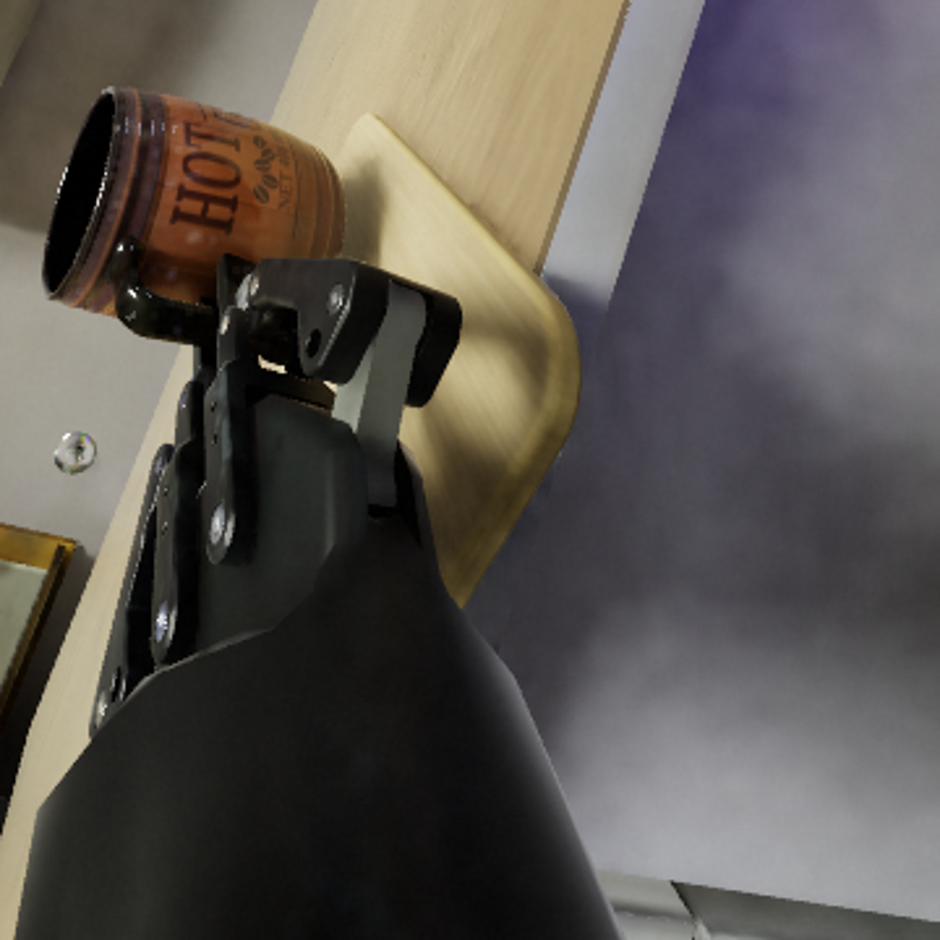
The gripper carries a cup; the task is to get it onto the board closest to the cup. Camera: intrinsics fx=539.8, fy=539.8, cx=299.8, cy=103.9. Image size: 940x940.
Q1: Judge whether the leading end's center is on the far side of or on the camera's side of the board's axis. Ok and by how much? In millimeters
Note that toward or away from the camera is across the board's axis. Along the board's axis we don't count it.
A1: Hard to tell from this view: somewhere between 15 mm to the far side and 28 mm to the far side. A closer look or another angle would help.
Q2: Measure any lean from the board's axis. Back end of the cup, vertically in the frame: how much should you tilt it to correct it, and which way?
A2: 6°, up
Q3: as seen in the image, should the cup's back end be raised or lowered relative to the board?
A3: it should be raised.
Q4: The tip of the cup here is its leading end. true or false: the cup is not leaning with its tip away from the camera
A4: false
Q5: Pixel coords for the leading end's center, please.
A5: [292, 232]
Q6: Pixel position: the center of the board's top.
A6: [347, 308]
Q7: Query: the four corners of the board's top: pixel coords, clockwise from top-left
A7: [362, 103], [588, 342], [311, 810], [271, 297]
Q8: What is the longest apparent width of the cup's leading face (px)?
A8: 176
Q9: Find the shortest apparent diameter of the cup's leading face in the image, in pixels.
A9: 96
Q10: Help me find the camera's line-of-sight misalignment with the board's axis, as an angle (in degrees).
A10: 68
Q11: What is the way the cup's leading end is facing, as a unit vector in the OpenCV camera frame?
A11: [0.80, 0.32, 0.51]
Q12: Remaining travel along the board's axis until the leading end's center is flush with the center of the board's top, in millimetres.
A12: 32 mm
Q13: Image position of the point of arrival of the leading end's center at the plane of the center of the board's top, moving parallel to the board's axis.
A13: [349, 253]
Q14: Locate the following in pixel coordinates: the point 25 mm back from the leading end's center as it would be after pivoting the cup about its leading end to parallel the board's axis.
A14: [245, 214]
